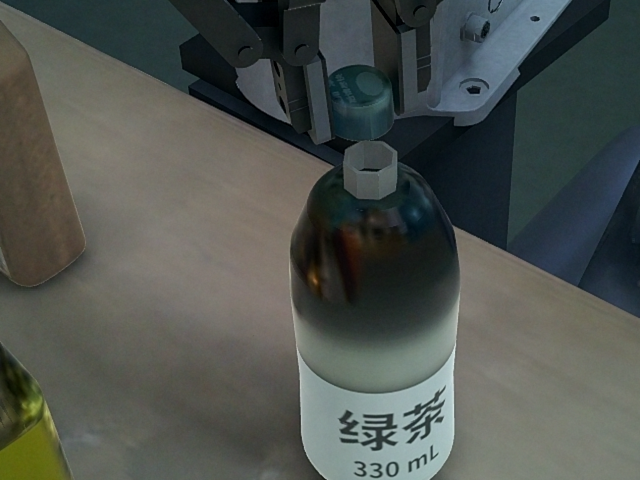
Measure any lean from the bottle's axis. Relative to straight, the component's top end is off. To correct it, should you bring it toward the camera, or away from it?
away

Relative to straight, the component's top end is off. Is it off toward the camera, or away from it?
toward

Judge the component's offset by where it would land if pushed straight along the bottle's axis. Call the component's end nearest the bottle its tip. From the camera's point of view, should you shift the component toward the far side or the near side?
The far side

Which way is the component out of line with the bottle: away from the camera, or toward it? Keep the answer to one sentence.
It is out of line toward the camera.

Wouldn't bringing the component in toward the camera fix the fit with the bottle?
No

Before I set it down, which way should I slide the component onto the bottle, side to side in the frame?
Right

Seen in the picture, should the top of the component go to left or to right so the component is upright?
right
